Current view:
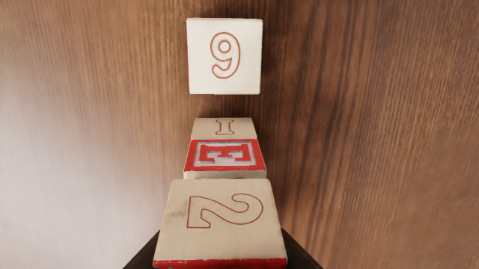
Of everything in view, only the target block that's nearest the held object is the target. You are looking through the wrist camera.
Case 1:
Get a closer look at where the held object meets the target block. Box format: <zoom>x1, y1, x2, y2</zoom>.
<zoom>80, 39, 310, 269</zoom>
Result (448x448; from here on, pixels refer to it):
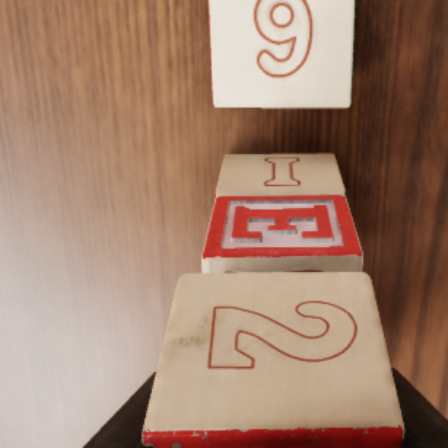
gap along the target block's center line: 11 mm
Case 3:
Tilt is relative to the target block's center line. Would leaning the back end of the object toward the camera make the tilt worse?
No
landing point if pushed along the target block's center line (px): (275, 305)
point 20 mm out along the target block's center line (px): (285, 399)
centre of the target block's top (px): (283, 326)
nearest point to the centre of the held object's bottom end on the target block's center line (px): (284, 364)
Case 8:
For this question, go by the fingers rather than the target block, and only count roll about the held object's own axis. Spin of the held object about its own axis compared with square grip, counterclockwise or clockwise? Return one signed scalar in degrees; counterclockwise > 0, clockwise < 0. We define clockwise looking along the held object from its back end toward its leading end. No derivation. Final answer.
1
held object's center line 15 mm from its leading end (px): (275, 414)
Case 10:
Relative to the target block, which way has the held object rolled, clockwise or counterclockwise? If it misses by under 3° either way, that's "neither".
neither
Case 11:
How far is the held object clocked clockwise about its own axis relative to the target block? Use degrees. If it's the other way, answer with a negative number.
1
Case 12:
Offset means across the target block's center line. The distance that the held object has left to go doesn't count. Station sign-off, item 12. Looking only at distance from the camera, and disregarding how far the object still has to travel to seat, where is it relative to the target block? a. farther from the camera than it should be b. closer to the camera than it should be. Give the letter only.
b
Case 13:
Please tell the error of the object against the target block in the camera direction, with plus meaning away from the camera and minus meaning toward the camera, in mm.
-5 mm
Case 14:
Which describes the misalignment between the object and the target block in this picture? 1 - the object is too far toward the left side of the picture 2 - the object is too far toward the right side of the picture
1
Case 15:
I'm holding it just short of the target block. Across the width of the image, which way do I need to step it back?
To the right.
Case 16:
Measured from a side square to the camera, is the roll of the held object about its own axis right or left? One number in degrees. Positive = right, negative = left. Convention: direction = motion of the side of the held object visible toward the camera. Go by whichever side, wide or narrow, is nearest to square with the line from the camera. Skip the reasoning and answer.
0
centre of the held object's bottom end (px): (275, 342)
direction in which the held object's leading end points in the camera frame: [-0.05, -0.47, 0.88]
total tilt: 7°
